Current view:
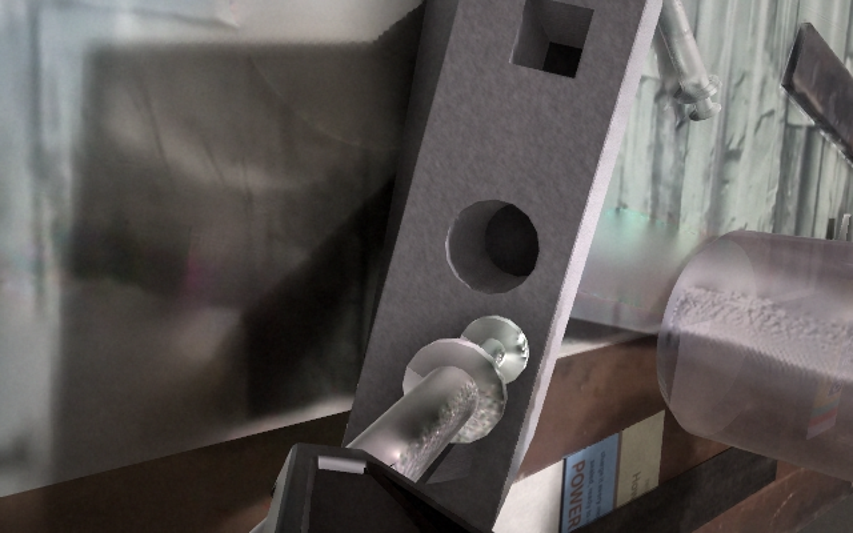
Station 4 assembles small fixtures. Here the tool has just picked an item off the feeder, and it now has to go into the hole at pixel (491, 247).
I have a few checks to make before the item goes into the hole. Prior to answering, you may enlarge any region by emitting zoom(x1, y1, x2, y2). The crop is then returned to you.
zoom(260, 63, 730, 533)
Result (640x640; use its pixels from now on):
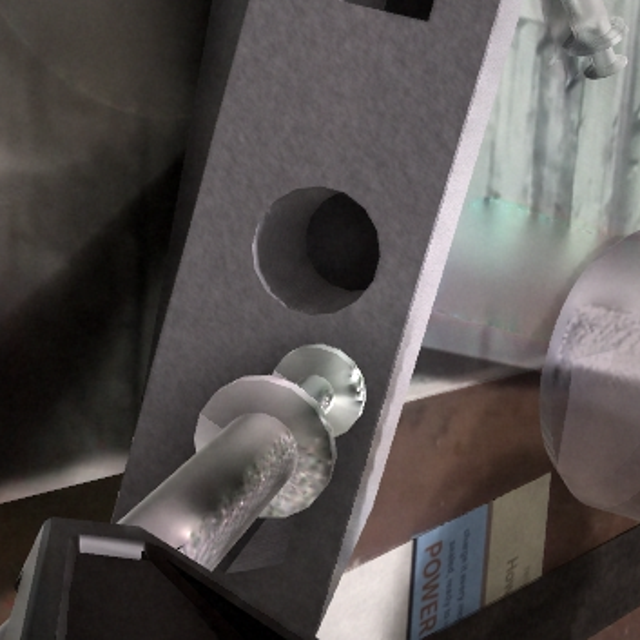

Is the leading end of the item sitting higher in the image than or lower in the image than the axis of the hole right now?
lower

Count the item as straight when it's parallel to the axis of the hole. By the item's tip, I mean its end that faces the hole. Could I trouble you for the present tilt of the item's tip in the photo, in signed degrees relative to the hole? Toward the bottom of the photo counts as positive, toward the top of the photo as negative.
-7°

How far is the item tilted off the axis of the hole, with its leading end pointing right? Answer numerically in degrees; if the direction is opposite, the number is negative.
6
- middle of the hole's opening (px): (315, 250)
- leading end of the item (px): (319, 389)
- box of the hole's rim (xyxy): [252, 185, 380, 315]
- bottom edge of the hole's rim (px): (314, 315)
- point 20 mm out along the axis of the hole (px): (277, 260)
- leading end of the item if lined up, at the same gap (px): (306, 253)
